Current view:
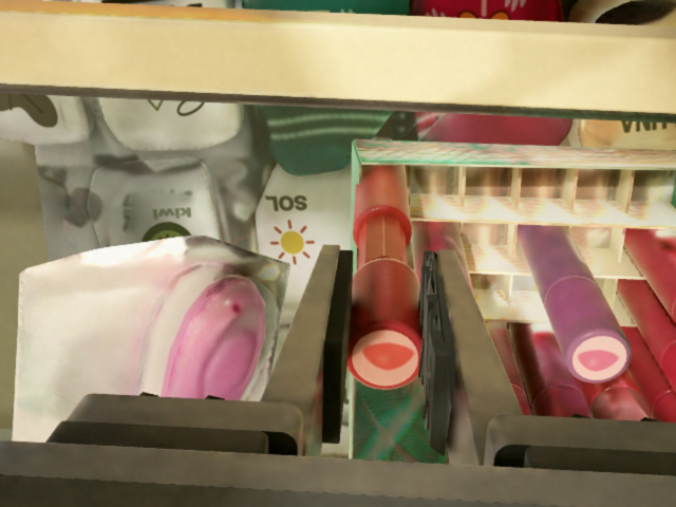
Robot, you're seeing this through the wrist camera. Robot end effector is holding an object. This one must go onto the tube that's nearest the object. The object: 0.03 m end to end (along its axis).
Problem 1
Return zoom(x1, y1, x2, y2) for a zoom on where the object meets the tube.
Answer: zoom(310, 210, 510, 410)
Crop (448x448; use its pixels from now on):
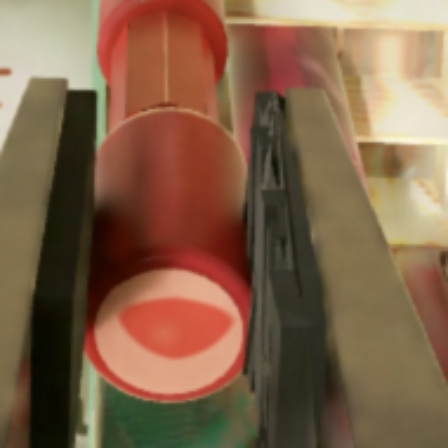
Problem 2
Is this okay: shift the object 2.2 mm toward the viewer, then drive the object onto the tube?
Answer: No. That move goes the wrong way. Move the object 2.2 mm away from the viewer. Then slide it straight on.
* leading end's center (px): [169, 176]
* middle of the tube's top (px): [164, 152]
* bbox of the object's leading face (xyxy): [91, 105, 247, 243]
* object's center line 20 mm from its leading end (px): [168, 274]
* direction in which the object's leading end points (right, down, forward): [0.06, -0.44, 0.90]
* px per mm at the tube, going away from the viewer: 7.7
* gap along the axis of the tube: 9.5 mm
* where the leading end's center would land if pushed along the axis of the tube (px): [168, 135]
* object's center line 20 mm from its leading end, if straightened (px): [171, 276]
